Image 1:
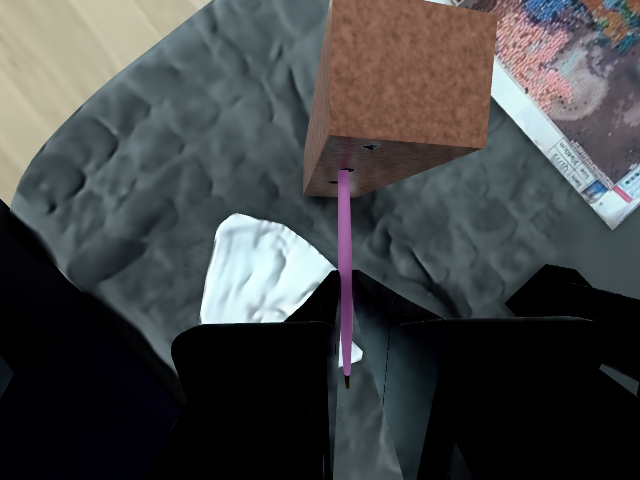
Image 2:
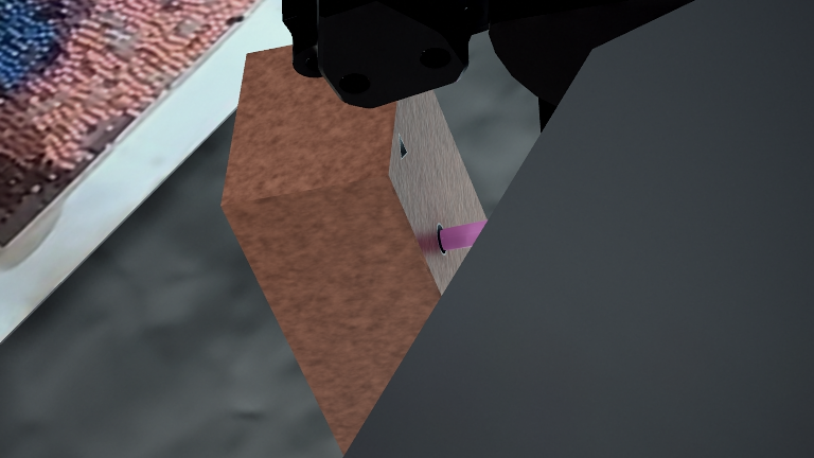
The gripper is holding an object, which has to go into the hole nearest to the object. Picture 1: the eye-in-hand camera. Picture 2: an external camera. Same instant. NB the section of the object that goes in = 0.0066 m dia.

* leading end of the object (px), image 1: (343, 170)
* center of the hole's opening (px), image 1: (346, 170)
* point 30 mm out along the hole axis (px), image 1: (344, 230)
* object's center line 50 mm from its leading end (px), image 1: (345, 269)
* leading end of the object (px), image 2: (442, 240)
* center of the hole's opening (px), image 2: (441, 239)
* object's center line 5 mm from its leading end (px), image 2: (462, 236)
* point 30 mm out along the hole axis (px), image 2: (560, 218)
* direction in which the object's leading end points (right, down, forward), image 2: [-0.97, 0.18, 0.18]
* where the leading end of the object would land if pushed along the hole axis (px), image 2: (439, 240)
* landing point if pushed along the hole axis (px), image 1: (343, 169)

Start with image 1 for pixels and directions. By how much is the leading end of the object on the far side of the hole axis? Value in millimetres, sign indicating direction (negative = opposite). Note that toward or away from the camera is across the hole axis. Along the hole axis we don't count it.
-2

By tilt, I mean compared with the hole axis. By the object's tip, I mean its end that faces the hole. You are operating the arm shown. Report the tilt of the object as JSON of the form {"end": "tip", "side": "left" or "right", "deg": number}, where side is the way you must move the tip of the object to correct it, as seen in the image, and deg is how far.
{"end": "tip", "side": "right", "deg": 3}

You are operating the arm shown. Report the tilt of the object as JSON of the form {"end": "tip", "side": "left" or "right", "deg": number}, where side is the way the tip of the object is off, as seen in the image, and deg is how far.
{"end": "tip", "side": "left", "deg": 3}

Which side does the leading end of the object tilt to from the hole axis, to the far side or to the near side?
near side

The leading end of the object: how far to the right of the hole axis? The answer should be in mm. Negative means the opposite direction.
-2

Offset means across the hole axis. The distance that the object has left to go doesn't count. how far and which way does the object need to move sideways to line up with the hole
2 mm right
